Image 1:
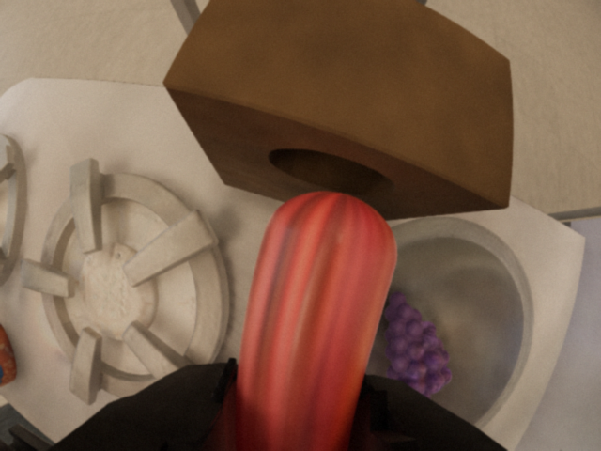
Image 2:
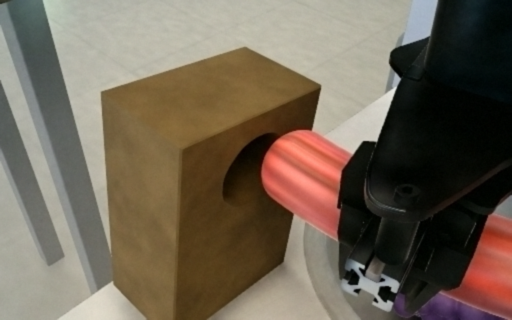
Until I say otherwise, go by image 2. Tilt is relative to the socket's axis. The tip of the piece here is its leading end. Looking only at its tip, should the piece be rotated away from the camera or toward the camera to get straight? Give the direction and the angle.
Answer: Away from the camera, 9°

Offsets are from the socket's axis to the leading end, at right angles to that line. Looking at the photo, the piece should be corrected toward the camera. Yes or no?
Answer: No

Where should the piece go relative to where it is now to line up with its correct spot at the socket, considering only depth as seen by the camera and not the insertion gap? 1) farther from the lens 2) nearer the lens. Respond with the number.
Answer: 1

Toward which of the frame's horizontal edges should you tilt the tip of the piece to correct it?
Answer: Toward the top edge

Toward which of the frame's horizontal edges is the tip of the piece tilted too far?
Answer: Toward the bottom edge

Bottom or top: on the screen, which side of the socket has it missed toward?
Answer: top
